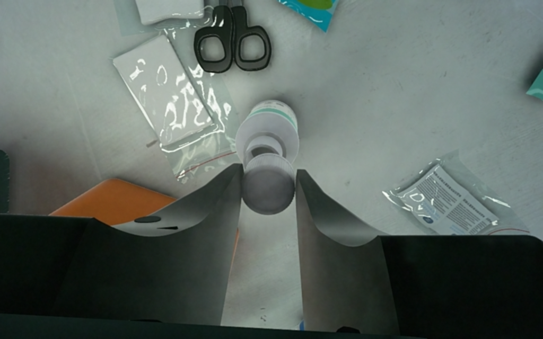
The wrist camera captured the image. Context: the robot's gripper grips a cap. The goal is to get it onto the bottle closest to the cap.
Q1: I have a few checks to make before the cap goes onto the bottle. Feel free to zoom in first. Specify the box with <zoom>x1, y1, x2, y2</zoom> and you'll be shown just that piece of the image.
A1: <zoom>220, 100, 320, 200</zoom>
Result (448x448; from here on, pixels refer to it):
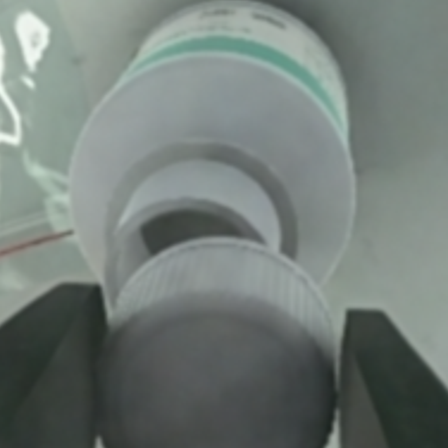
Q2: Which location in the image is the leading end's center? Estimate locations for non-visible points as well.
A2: [221, 345]
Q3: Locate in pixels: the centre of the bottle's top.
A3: [189, 280]
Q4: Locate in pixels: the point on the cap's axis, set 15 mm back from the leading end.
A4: [215, 390]
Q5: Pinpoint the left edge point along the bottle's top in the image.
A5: [103, 261]
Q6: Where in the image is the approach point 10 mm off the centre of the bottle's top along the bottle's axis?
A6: [181, 307]
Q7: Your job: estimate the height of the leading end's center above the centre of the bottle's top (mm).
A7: 12.4
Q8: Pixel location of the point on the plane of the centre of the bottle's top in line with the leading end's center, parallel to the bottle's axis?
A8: [228, 308]
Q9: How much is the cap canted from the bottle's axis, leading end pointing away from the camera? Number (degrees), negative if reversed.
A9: 3
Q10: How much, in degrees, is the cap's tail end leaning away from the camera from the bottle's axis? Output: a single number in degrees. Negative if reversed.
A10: -3
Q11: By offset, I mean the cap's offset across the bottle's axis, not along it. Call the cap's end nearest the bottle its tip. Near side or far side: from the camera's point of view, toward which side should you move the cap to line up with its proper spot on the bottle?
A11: Near side
